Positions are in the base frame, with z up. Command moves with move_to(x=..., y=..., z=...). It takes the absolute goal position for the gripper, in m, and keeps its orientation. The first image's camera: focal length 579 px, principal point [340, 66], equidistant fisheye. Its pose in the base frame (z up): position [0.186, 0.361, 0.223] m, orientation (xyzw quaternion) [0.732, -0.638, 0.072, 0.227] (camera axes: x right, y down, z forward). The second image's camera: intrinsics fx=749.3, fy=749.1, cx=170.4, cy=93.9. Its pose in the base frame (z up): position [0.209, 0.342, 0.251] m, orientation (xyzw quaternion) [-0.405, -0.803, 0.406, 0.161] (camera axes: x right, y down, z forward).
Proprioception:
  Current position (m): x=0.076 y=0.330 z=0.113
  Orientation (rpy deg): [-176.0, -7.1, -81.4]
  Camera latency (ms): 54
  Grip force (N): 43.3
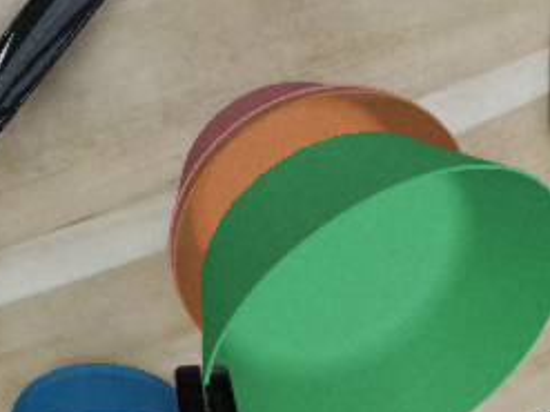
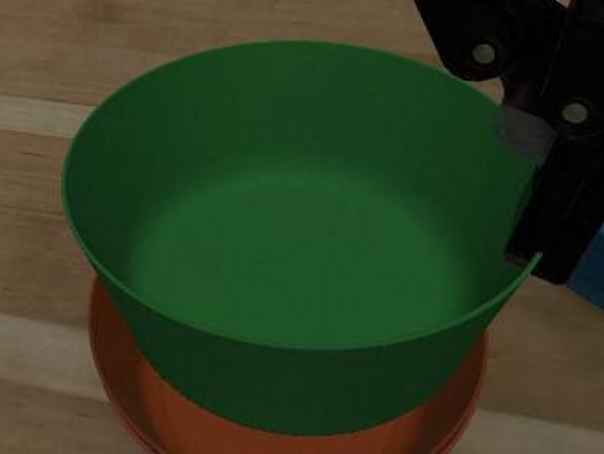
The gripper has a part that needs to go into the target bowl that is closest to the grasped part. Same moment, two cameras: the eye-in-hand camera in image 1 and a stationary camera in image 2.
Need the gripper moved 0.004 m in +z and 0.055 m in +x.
move_to(x=0.131, y=0.330, z=0.117)
